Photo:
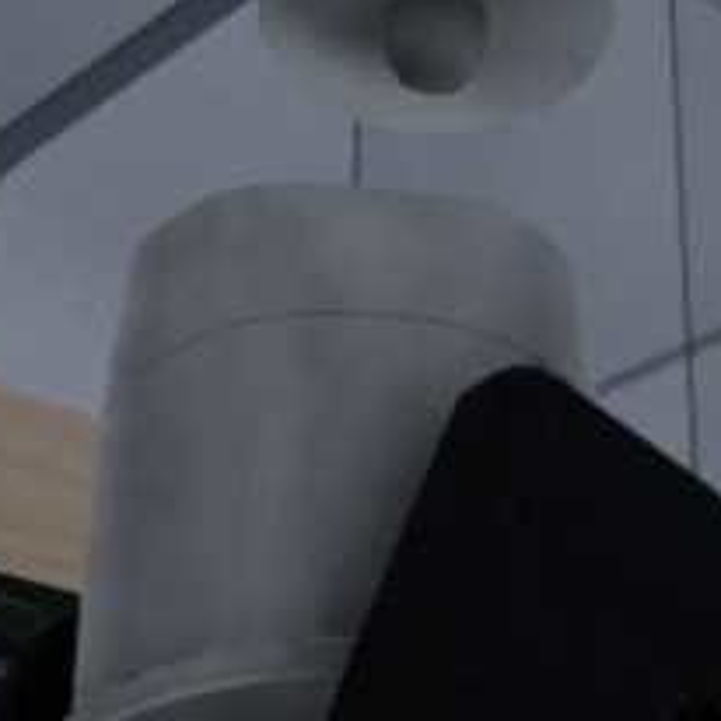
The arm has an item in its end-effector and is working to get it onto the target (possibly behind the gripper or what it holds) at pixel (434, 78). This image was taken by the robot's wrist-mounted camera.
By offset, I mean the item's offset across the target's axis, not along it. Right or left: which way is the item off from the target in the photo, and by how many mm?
Left, 4.1 mm
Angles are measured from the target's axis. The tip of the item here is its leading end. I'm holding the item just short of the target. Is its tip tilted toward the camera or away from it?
Away from the camera.
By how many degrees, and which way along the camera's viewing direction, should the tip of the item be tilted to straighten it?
6° toward the camera
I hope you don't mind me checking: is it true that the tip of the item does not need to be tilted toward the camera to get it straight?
No
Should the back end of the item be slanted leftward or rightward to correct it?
It should be slanted leftward.
